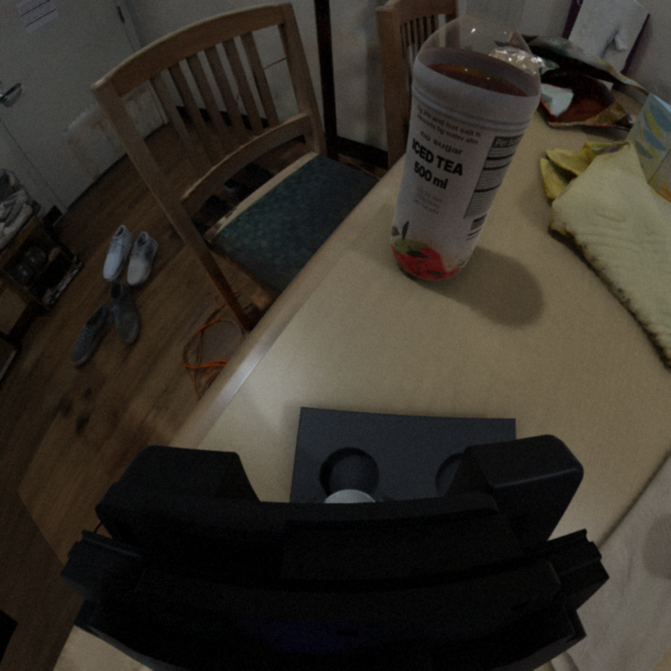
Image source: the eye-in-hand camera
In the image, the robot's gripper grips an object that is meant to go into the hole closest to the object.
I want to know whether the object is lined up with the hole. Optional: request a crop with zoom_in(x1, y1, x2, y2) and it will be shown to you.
zoom_in(220, 430, 420, 630)
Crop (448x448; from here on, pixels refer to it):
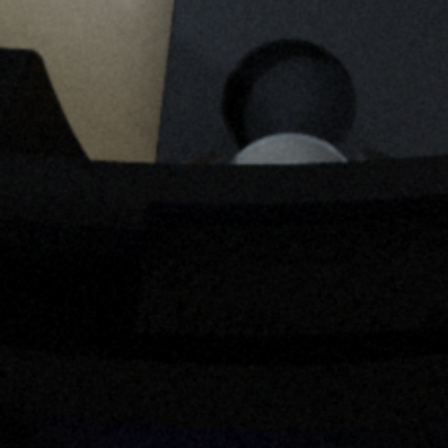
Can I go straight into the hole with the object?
No. Tilt the object's back end 11° up in the image, pivoting on its leading end. Shift the object 22.1 mm up in the image. Then guide it straight in.
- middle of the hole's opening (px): [289, 104]
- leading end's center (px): [289, 196]
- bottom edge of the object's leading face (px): [289, 257]
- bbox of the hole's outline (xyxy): [221, 38, 356, 169]
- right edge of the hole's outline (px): [356, 102]
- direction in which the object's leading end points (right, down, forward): [0.04, 0.23, 0.97]
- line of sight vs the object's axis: 19°
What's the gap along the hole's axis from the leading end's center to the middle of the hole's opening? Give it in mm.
Unclear from nearly end-on: about 3 to 23 mm. A look from the side would help.
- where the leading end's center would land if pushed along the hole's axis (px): [289, 190]
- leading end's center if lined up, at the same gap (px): [288, 104]
